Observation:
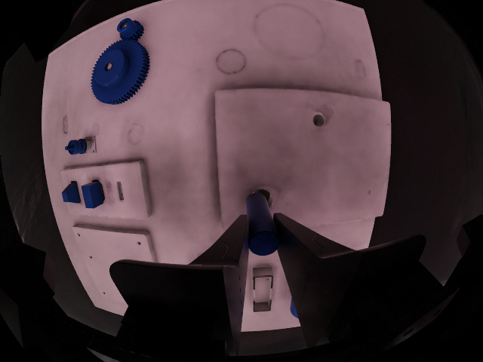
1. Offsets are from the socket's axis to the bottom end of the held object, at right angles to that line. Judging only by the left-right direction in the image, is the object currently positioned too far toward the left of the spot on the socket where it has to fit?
Yes
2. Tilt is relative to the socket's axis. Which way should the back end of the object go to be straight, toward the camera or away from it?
Toward the camera, by 6°.
